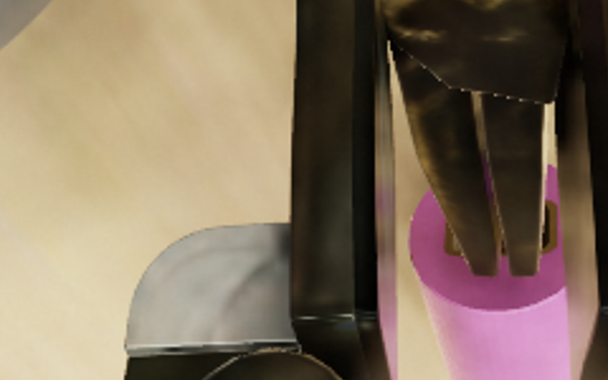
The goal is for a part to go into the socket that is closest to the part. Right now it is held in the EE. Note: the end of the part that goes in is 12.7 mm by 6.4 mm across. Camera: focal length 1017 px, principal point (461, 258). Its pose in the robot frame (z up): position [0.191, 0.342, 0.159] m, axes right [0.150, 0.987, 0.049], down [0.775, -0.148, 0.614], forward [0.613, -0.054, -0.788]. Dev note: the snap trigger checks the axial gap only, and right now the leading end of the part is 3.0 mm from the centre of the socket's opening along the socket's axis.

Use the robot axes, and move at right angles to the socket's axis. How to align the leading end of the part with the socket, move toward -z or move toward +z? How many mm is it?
7 mm -z

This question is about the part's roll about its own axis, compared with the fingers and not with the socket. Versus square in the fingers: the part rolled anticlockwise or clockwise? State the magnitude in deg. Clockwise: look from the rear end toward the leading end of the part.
9° clockwise

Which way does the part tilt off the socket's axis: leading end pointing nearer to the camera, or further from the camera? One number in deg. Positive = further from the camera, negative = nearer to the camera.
7

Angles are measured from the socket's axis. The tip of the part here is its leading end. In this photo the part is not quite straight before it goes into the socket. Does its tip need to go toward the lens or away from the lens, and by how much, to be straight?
Toward the lens, 7°

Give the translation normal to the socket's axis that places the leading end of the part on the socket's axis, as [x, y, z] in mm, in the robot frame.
[-2.5, 0.1, -7.0]

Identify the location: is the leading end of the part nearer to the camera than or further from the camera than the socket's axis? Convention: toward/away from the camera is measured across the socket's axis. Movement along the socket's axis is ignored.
nearer

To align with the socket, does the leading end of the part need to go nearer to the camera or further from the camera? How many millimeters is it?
7 mm further

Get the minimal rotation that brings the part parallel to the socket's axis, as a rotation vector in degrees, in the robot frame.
[0, -7, 0]

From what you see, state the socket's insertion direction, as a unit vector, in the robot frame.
[0.94, 0.00, -0.34]

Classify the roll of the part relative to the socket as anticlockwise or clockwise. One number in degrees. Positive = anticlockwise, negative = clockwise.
-7

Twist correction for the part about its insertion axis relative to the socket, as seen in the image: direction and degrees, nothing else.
counterclockwise 7°

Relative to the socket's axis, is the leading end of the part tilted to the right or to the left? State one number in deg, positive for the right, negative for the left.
0

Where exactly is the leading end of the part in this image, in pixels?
(504, 260)

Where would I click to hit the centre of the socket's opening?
(500, 229)

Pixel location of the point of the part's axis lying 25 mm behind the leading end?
(490, 174)

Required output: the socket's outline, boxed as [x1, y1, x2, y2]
[453, 205, 549, 253]

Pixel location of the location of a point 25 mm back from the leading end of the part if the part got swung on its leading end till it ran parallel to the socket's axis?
(486, 154)

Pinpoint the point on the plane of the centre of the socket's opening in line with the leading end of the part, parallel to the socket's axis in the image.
(506, 271)

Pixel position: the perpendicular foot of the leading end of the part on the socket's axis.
(499, 218)

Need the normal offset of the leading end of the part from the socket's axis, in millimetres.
7
